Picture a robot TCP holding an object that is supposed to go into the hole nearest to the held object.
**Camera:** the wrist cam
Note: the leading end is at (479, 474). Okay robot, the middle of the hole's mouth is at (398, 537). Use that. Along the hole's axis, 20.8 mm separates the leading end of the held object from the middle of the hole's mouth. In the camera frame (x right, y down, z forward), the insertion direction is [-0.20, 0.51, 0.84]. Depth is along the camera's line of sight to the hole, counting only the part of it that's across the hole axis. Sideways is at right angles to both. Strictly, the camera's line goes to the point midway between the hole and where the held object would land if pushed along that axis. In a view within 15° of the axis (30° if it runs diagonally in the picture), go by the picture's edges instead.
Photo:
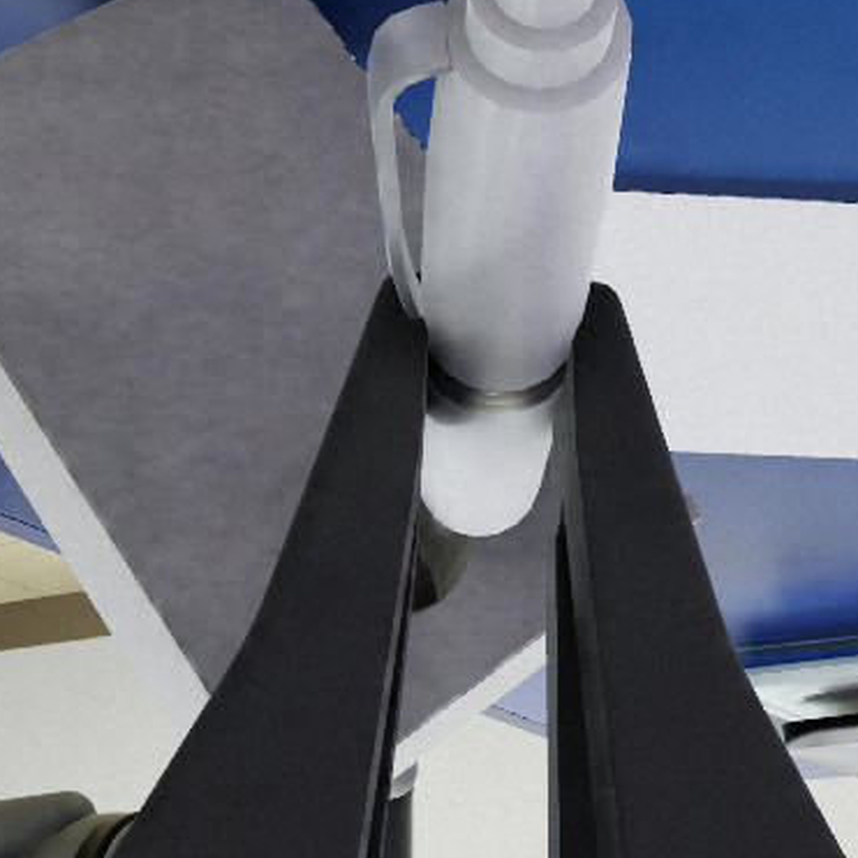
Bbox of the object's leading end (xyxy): [418, 415, 539, 536]
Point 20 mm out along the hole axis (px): (426, 475)
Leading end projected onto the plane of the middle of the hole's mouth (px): (444, 539)
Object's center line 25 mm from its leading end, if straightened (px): (531, 376)
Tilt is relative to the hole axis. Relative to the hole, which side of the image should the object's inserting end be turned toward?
Left
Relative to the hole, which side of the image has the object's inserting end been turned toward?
Right
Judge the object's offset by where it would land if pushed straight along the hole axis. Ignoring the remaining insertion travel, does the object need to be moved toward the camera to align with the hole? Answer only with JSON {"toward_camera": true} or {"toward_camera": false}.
{"toward_camera": true}
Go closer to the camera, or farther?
Closer.
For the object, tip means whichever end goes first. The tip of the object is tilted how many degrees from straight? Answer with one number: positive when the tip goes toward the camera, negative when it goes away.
-5.9°
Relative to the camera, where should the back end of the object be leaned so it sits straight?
Away from the camera
